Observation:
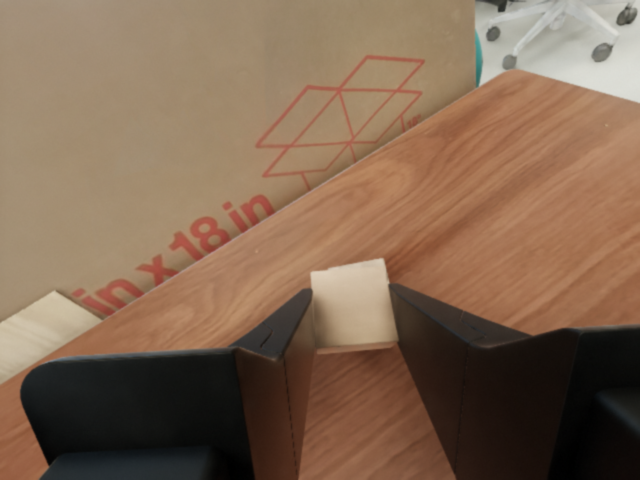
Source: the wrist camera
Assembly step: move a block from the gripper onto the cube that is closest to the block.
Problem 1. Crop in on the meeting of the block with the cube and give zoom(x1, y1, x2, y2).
zoom(210, 230, 460, 480)
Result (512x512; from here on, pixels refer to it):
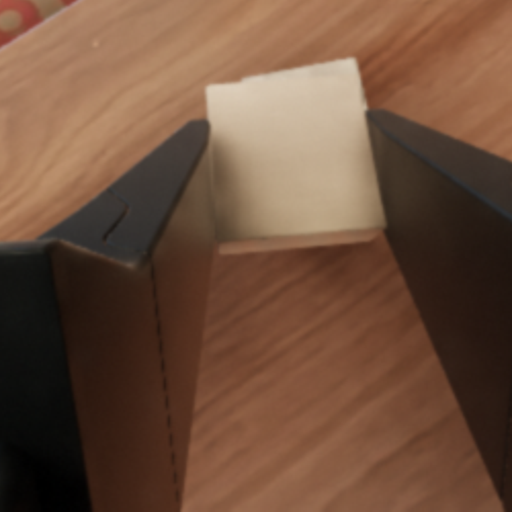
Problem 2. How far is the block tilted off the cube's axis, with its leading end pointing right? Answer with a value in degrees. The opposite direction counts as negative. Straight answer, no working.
-11
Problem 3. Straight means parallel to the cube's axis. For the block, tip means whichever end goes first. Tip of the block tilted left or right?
Left
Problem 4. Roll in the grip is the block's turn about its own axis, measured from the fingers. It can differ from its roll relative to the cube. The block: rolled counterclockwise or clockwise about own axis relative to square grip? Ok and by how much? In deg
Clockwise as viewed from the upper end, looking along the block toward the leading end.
Counterclockwise, 2 deg
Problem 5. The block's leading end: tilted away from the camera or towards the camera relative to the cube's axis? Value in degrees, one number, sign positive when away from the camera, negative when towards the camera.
10
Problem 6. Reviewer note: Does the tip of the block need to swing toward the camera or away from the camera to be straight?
The tip needs to swing 10° toward the camera.
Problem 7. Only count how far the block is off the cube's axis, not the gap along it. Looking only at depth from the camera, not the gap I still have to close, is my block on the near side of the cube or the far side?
It's on the near side.
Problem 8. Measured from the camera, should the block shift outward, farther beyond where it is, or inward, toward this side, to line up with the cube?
Outward
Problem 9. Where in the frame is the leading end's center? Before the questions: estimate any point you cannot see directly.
(285, 173)
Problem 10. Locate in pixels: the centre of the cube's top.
(305, 120)
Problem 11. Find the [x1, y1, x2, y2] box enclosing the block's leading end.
[209, 101, 371, 255]
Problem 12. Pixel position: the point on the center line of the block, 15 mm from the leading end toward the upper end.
(291, 152)
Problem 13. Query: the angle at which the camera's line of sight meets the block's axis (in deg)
15 deg
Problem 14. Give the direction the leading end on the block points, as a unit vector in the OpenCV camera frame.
[0.03, 0.49, 0.87]
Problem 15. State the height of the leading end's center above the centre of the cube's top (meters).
0.010 m
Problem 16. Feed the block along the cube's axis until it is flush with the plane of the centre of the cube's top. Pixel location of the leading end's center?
(294, 190)
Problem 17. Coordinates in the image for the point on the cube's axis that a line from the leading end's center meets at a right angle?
(297, 99)
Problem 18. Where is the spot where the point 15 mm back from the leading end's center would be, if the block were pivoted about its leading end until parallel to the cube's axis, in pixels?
(271, 144)
